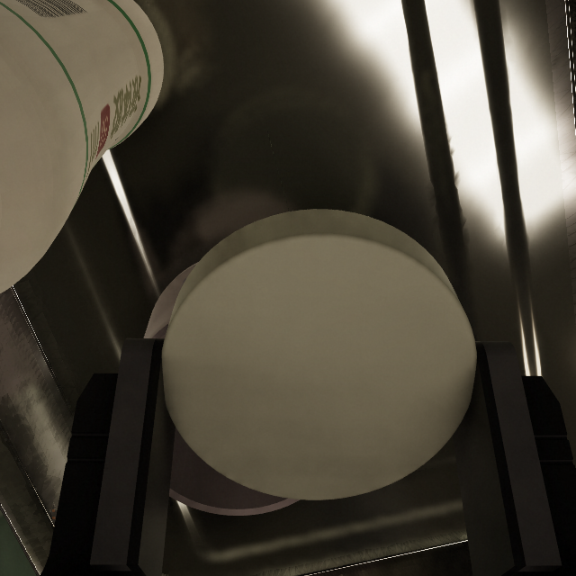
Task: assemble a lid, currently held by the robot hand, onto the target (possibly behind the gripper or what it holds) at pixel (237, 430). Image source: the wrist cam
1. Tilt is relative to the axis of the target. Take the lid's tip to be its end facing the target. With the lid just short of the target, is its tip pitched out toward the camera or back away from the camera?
Out toward the camera
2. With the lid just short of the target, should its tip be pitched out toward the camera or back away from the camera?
Back away from the camera
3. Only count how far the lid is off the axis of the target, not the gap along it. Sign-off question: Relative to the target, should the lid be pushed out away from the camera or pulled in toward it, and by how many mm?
Out away from the camera, 23 mm
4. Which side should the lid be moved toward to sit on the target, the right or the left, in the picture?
left
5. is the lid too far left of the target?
no
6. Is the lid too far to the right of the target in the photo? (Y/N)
Y
